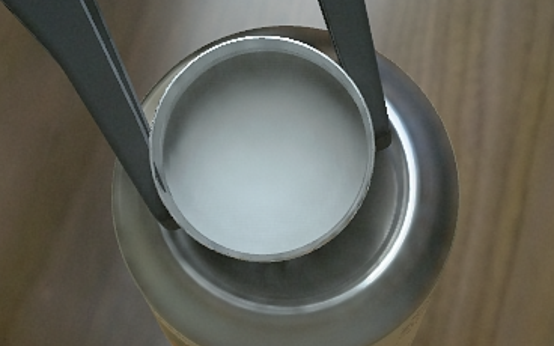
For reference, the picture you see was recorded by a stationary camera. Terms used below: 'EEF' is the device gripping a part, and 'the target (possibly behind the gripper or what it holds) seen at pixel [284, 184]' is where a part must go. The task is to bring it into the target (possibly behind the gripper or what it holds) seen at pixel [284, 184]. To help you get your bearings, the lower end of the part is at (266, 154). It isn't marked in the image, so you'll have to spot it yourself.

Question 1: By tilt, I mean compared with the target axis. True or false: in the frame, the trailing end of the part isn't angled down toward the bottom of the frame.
False
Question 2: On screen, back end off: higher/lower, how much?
Lower, 8.2°
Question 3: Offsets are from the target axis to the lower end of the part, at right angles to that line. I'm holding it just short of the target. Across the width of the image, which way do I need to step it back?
To the right.
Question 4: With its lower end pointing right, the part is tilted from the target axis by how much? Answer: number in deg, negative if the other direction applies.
1.5
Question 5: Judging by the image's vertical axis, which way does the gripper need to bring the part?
Down
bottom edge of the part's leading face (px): (267, 258)
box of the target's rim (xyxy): [165, 68, 405, 303]
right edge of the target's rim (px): (405, 183)
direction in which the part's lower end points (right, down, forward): [0.06, 0.07, 1.00]
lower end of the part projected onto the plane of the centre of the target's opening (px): (267, 170)
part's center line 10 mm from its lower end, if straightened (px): (265, 142)
